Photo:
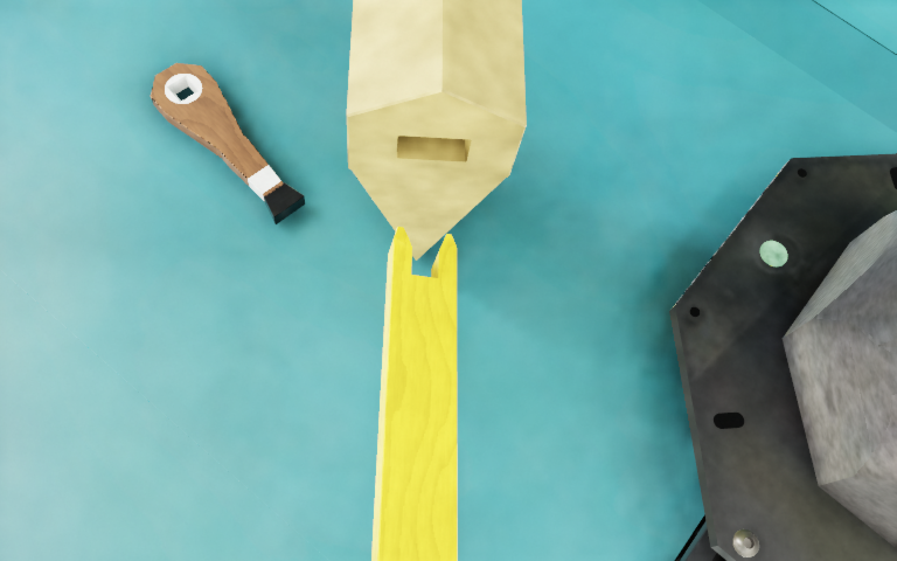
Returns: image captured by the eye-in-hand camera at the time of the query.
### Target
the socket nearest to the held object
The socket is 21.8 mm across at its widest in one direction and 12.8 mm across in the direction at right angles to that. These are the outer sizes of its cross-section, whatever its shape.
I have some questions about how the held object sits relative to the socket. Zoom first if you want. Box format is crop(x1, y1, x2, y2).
crop(270, 80, 710, 520)
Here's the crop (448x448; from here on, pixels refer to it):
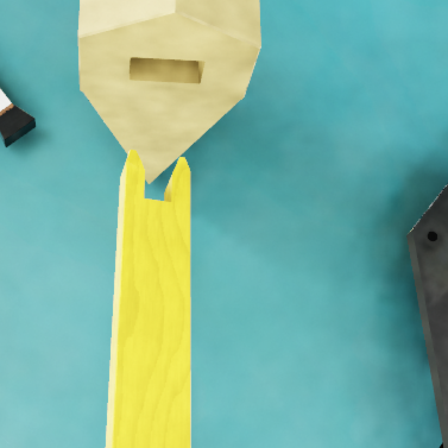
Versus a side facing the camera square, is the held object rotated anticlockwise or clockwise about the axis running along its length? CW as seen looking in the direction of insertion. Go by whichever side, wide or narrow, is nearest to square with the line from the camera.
Clockwise
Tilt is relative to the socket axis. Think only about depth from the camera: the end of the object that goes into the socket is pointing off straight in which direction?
Away from the camera
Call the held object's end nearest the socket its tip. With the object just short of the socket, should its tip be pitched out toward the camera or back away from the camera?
Out toward the camera
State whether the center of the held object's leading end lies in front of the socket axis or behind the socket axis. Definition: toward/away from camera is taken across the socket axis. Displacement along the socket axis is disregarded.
In front
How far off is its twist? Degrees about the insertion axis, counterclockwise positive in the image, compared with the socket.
-8
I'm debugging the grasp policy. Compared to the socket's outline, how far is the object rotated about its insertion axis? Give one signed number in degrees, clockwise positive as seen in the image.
8°
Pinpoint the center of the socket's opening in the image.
(166, 70)
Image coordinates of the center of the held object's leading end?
(155, 159)
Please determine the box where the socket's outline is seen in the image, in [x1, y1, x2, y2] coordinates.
[128, 57, 205, 83]
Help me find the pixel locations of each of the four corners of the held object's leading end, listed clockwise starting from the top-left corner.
(129, 147), (186, 156), (180, 171), (124, 162)
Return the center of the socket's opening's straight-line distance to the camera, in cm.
25.0 cm
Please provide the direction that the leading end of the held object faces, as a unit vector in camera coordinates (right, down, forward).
[0.00, -0.84, 0.55]
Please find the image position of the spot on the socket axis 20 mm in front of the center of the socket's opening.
(165, 130)
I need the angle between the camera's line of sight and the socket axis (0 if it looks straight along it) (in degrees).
58
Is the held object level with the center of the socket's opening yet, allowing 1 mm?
No
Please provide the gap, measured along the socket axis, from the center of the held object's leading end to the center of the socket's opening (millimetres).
30
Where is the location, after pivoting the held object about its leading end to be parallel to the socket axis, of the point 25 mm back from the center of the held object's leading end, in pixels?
(153, 243)
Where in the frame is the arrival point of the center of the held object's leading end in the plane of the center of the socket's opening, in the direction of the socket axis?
(157, 66)
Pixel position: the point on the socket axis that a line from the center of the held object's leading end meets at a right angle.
(165, 163)
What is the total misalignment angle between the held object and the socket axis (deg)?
11
